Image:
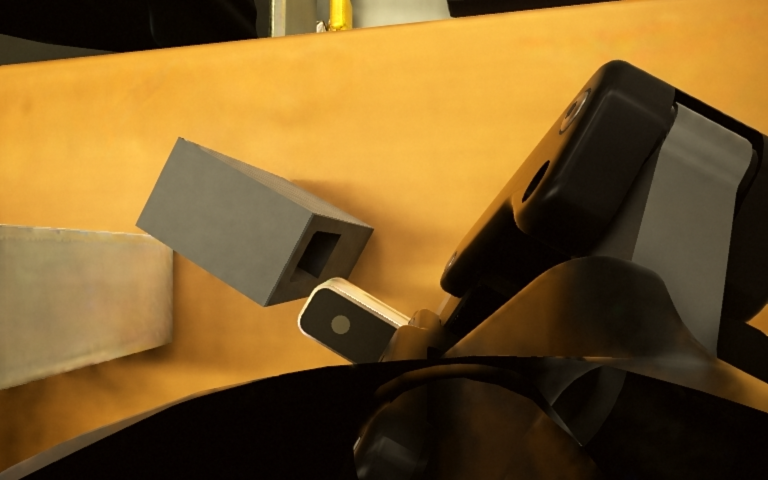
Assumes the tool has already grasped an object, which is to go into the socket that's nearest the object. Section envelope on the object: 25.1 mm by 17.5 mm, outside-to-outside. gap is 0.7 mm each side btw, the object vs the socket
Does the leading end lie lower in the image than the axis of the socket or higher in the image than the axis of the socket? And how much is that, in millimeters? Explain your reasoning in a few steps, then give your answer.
Leading end at (313, 297), socket at (316, 256)
Gap along the axis ≈ 7.5 mm
Pushed straight in, it lands at (294, 286)
Its miss has a component of 36.7 px down in the image
Scale that way ≈ 3.0 px/mm
Offset = 36.7 / 3.0 = 12.2 mm
Final answer: Lower, 12.2 mm
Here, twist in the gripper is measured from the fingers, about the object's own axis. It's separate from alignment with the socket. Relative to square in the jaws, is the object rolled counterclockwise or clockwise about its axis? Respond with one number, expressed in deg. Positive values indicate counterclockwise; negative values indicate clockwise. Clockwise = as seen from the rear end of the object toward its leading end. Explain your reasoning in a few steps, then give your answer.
Across its leading end, its midline runs from (301, 316) to (324, 278)
Square in the fingers, that would run from (302, 316) to (324, 278)
So it's rolled about 2° clockwise
Final answer: -2
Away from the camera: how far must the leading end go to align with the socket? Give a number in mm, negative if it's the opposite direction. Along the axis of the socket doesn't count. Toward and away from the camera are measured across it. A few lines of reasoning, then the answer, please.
Leading end at (313, 297), socket at (316, 256)
Gap along the axis ≈ 7.5 mm
Pushed straight in, it lands at (294, 286)
Its miss has a component of 3.1 px closer to the camera
Scale that way ≈ 0.95 px/mm
Offset = 3.1 / 0.95 = 3.3 mm
Final answer: 3.3
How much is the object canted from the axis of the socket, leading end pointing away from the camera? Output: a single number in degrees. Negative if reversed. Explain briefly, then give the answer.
If it were straight, the object would be seen about 74° from end-on
It's seen about 84° from end-on
Its rear end leans 84 - 74 = 10° farther from the camera, so its leading end points closer to the camera
Final answer: -10
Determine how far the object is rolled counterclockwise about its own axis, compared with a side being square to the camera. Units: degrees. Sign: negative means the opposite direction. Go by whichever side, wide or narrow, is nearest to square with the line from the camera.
12
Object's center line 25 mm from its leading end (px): (378, 336)
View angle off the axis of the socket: 72°
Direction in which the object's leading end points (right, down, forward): [-0.86, -0.51, 0.04]
